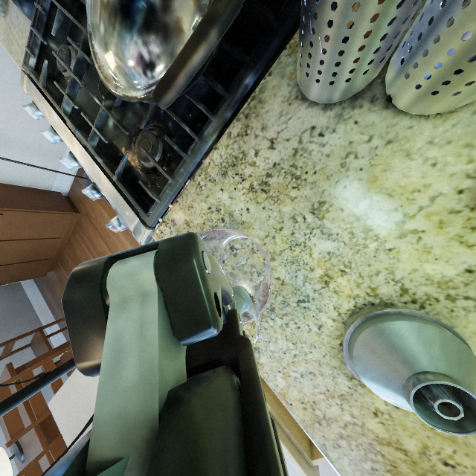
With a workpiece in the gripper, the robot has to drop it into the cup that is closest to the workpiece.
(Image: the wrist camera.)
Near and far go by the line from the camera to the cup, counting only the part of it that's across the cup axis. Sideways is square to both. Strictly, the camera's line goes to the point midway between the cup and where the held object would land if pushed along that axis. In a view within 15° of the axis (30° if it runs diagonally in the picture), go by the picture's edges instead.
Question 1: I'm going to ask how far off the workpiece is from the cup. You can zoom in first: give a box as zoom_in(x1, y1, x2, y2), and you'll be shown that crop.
zoom_in(120, 110, 380, 370)
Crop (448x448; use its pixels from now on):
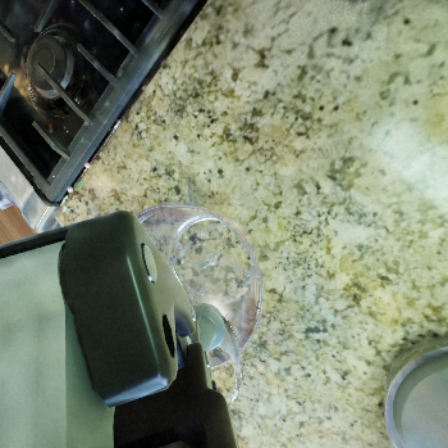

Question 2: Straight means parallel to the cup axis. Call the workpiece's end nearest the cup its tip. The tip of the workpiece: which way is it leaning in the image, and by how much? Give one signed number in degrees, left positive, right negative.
4°

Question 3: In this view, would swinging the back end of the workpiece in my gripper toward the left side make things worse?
No

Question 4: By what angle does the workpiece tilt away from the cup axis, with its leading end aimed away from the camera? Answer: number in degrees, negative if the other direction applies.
7
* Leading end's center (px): (206, 321)
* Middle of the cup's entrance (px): (175, 288)
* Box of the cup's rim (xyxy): [107, 205, 259, 368]
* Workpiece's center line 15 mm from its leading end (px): (201, 332)
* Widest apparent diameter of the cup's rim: 169 px
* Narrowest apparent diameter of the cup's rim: 145 px
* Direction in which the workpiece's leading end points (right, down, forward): [0.20, -0.03, 0.98]
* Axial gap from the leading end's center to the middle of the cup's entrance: 17.0 mm
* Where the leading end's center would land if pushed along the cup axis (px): (213, 310)
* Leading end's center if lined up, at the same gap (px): (165, 296)
